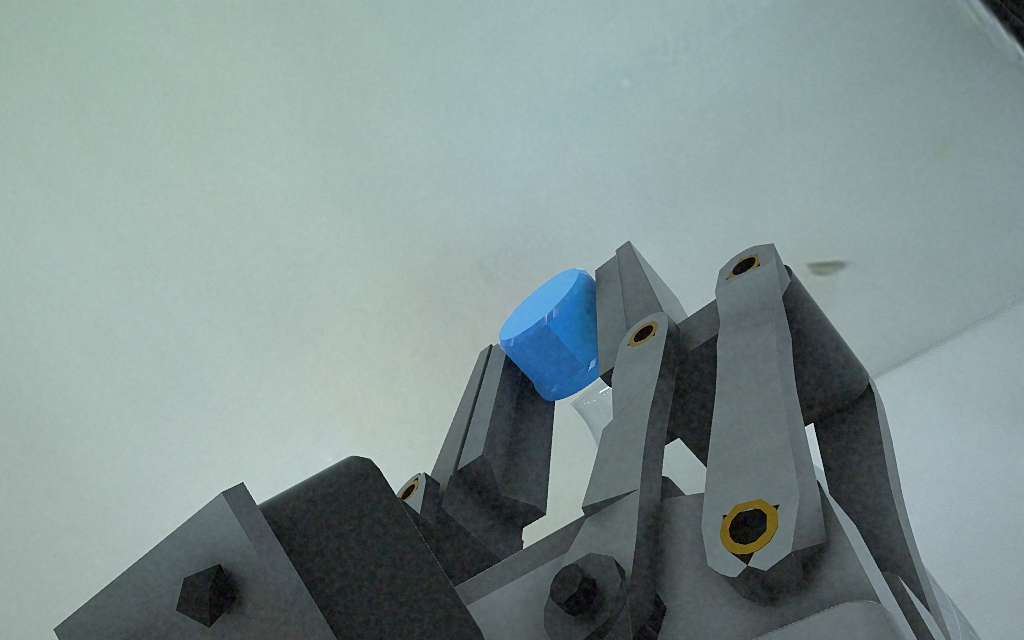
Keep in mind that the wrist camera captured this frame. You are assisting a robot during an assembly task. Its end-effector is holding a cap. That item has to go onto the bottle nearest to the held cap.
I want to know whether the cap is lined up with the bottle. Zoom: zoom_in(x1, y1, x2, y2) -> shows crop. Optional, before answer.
zoom_in(510, 240, 700, 430)
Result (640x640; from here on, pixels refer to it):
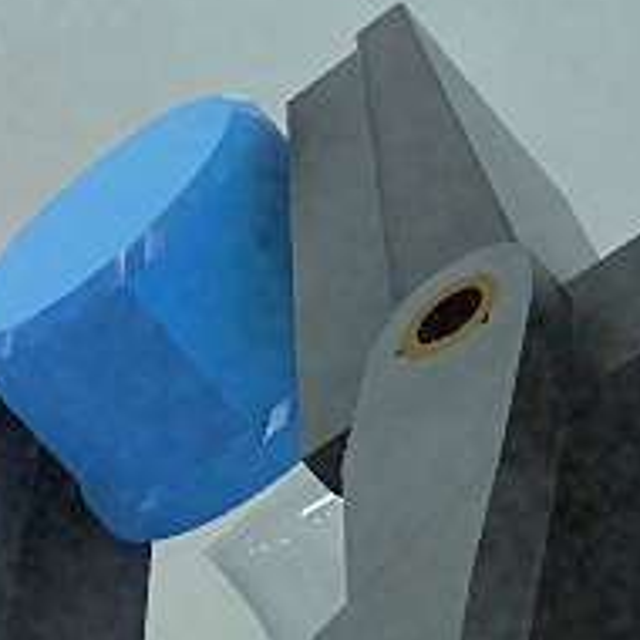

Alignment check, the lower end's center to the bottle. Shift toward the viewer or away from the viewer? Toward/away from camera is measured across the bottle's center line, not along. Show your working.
Lower end at (256,396), bottle at (321,458)
Gap along the axis ≈ 8.6 mm
Pushed straight on, it lands at (319,477)
Its miss has a component of 14.6 px toward the viewer
Scale that way ≈ 3.04 px/mm
Offset = 14.6 / 3.04 = 4.8 mm
Final answer: away

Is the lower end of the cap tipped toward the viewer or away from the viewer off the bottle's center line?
away

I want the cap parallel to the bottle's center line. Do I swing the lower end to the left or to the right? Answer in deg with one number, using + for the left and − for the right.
3

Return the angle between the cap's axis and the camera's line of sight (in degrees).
69°

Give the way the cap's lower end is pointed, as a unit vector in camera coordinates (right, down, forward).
[0.66, 0.72, 0.24]

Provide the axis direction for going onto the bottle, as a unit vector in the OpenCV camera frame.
[0.62, 0.78, 0.08]

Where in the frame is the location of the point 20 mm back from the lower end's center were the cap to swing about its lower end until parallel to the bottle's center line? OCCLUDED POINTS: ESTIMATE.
(107,207)
